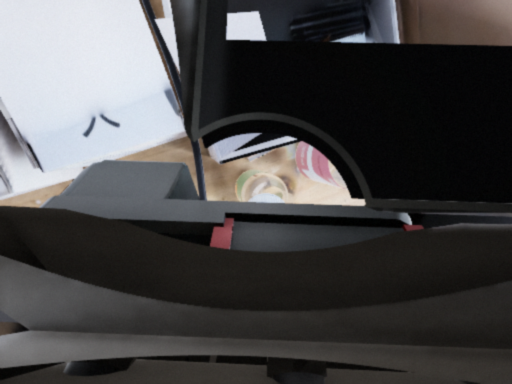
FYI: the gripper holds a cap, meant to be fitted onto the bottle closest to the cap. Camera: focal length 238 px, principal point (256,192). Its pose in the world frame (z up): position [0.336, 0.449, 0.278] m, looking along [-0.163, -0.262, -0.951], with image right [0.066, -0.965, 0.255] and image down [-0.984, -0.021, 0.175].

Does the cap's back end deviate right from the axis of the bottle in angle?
No
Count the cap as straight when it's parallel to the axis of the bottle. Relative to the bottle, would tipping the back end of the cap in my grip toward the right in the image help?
Yes
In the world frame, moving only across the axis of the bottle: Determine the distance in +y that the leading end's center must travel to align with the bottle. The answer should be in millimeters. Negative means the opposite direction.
-22
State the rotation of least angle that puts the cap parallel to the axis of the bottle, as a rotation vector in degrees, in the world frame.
[16, 3, 0]
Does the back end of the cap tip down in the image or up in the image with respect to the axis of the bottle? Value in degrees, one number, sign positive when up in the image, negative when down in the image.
-2
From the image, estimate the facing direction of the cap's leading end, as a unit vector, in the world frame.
[0.05, -0.27, -0.96]
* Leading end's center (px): (265,216)
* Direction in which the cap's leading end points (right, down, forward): [0.02, -0.21, 0.98]
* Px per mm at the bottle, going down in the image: 1.2
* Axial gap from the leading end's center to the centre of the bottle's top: 30 mm
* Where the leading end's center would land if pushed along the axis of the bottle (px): (254,205)
